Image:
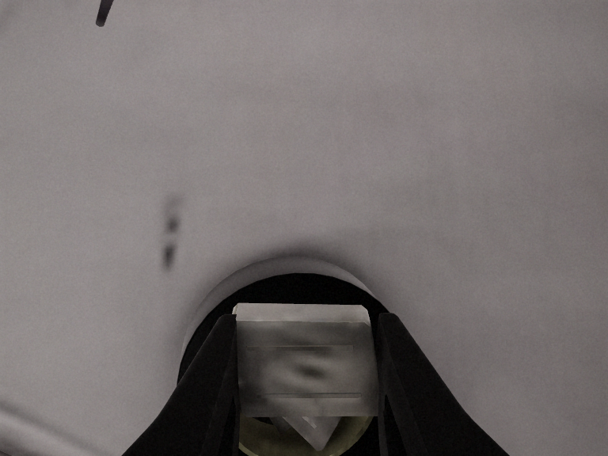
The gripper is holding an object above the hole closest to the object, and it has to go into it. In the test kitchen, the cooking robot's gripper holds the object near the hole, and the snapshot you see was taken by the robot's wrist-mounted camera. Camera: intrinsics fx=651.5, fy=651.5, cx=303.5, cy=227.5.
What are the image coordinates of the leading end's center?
(308, 348)

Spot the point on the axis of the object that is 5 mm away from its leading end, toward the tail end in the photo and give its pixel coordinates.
(308, 360)

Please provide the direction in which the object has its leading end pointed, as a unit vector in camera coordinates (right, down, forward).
[-0.01, -0.29, 0.96]

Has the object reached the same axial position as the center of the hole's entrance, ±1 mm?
No

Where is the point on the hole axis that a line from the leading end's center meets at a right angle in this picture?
(312, 433)

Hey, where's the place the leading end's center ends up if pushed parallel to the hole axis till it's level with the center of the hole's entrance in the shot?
(295, 317)

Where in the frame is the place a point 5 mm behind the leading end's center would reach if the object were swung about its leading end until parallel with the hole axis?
(311, 357)

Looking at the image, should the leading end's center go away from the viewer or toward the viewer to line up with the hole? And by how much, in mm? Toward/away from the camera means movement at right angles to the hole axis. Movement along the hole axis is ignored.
Away, 17 mm

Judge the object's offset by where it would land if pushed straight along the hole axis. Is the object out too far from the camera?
No

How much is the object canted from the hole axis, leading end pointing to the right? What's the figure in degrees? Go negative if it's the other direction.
9

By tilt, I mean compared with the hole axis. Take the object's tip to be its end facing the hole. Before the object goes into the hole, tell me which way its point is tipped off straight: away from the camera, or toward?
Toward

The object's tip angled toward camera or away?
toward

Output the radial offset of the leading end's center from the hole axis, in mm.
18 mm
